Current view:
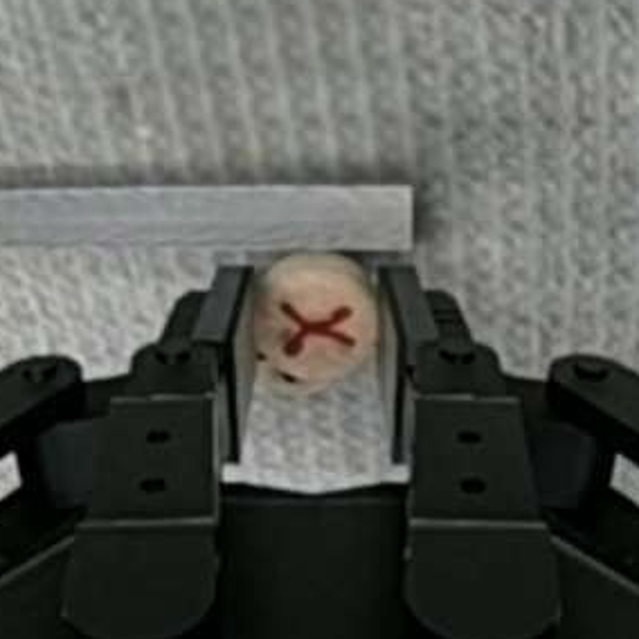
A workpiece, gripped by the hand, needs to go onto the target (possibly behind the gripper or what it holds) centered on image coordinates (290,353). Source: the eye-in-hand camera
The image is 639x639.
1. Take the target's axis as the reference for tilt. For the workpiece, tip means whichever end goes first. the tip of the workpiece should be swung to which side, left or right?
right
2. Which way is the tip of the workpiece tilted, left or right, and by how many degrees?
Left, 5 degrees
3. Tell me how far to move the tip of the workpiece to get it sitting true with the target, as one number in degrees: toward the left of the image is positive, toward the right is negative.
-5°
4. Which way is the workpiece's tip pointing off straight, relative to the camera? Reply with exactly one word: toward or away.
away
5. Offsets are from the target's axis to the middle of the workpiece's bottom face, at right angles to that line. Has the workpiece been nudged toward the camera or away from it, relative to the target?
Toward it
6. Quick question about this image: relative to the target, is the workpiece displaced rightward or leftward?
It's displaced rightward.
